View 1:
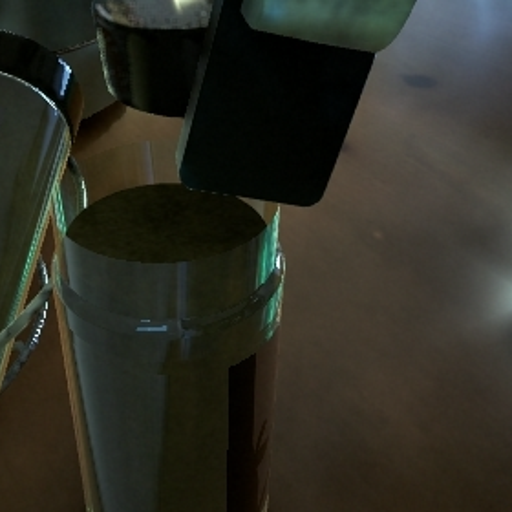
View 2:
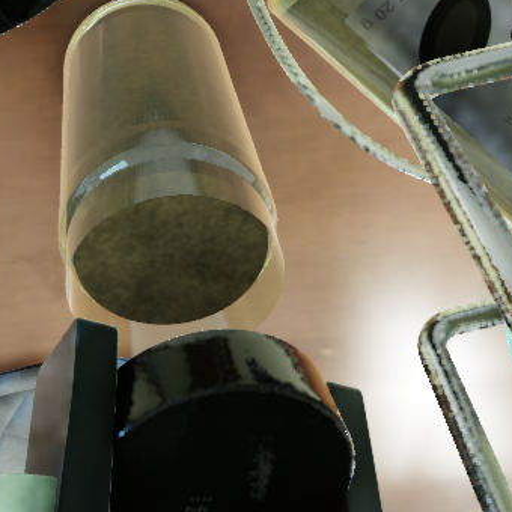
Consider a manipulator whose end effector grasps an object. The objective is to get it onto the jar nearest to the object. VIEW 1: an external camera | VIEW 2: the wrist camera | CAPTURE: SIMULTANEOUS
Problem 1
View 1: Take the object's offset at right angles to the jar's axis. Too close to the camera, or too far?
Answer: Too far.

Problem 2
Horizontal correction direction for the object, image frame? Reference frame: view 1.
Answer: left

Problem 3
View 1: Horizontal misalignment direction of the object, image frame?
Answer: right

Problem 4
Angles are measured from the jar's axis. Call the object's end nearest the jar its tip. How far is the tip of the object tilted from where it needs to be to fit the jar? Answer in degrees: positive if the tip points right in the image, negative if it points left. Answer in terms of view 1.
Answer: +7°

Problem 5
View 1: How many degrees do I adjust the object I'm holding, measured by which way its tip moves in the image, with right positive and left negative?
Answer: -7°

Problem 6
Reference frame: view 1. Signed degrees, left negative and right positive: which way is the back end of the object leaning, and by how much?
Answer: -7°
